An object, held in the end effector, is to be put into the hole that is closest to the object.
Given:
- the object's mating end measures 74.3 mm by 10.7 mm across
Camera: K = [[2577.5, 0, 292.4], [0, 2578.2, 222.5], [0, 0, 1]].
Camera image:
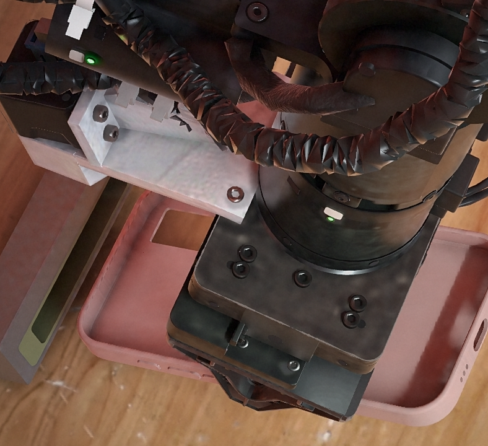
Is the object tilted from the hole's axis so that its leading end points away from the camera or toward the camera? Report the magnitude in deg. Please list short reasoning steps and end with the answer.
If it were straight, the object would be seen about 56° from end-on
It's seen about 57° from end-on
Its rear end leans 57 - 56 = 1° away from the camera, so its leading end points toward the camera
Final answer: toward, 1°
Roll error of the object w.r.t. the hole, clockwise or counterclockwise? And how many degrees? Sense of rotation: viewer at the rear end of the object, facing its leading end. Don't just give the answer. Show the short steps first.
Across its leading end, its midline runs from (77, 330) to (146, 196)
Matched to the hole, that would run from (78, 330) to (146, 196)
So it's rolled about 0°
Final answer: 0°
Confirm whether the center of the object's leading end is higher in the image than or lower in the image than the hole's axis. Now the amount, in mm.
lower, 0.8 mm
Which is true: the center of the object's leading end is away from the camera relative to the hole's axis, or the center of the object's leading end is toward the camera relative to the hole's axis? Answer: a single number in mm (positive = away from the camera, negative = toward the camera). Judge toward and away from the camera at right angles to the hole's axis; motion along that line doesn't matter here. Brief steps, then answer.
Leading end at (112, 262), hole at (80, 254)
Gap along the axis ≈ 18.0 mm
Pushed straight in, it lands at (73, 254)
Its miss has a component of 7.0 px toward the camera
Scale that way ≈ 1.53 px/mm
Offset = 7.0 / 1.53 = 4.6 mm
Final answer: -4.6
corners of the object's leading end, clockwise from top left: (141, 188), (151, 204), (83, 338), (72, 322)
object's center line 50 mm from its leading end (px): (228, 285)
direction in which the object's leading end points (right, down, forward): [-0.86, -0.16, 0.48]
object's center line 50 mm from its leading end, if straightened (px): (226, 284)
